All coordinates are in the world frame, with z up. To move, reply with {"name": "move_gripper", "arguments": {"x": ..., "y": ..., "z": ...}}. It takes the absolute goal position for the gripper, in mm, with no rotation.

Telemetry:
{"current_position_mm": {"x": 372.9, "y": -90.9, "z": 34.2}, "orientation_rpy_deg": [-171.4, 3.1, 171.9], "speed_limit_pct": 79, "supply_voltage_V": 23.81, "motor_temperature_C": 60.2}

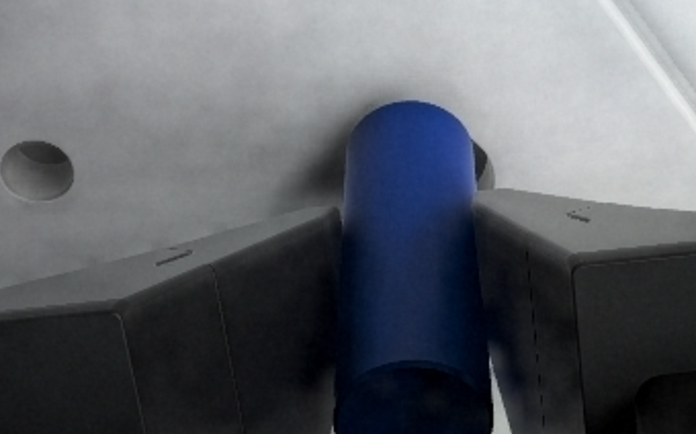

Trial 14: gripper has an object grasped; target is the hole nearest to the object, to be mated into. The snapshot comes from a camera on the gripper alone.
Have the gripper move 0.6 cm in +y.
{"name": "move_gripper", "arguments": {"x": 372.9, "y": -84.9, "z": 34.2}}
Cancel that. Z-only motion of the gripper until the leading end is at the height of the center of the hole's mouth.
{"name": "move_gripper", "arguments": {"x": 372.9, "y": -90.9, "z": 31.9}}
